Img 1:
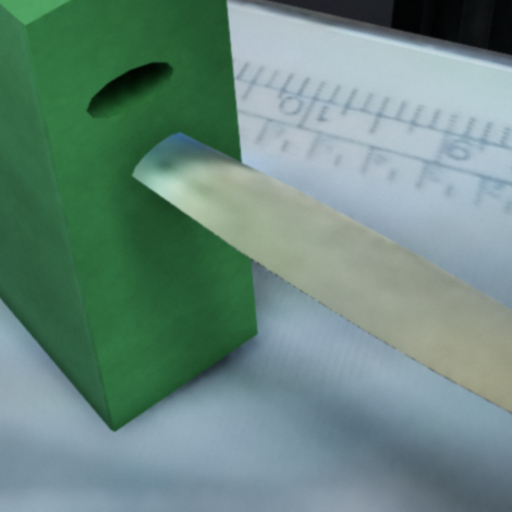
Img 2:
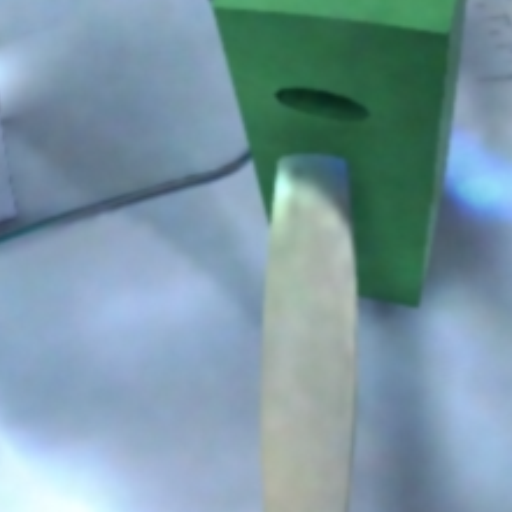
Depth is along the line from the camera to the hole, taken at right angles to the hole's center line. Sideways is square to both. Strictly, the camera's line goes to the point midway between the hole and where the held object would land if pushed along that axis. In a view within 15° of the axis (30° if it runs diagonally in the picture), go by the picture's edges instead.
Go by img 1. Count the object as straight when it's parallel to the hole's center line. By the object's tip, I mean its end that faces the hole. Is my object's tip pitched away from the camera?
No.

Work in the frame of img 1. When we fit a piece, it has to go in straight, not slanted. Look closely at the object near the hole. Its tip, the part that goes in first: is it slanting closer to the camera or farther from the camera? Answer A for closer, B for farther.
A

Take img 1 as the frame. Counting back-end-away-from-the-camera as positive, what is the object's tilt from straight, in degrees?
6.7 degrees

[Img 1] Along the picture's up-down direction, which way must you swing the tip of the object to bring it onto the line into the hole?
Upward

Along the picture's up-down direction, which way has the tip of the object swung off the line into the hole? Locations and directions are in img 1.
Downward

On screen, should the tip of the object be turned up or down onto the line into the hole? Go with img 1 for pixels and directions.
up

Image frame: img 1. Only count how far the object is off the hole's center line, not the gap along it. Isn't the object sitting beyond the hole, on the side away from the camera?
Yes

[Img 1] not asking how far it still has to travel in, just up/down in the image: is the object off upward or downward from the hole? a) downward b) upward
a

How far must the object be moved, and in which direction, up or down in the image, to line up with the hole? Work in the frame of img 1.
4 mm up

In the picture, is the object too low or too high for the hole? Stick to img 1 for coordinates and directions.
It's too low in the picture.
